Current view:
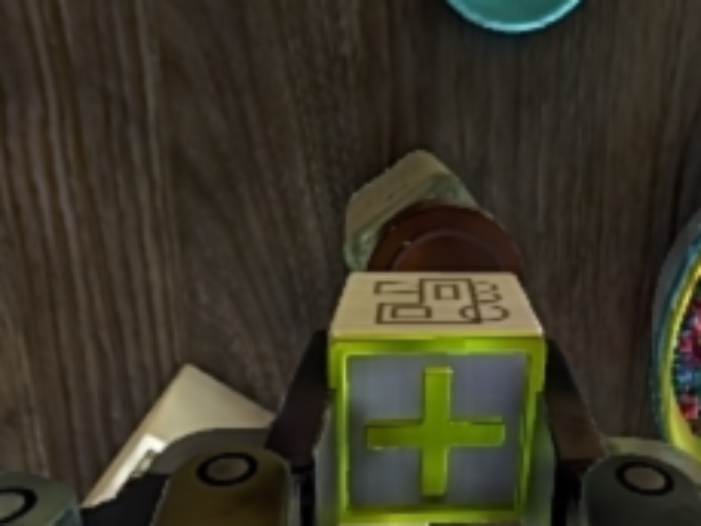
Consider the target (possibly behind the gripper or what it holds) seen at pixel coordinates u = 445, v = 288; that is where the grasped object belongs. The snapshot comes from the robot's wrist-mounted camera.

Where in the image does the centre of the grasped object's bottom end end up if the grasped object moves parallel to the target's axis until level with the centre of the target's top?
[406, 262]
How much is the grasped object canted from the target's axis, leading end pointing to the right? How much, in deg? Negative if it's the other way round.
5
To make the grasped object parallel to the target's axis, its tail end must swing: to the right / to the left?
right
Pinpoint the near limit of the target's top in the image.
[417, 211]
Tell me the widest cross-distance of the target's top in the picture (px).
164 px
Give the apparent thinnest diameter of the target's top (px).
154 px
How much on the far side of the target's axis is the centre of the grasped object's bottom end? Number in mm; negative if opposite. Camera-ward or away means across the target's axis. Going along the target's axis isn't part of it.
-11
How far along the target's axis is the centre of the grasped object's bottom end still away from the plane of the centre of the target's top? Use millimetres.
Unclear from this far: roughly 46 to 65 mm. A closer look would help.
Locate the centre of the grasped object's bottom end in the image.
[431, 350]
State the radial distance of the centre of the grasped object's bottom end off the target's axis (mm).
13 mm
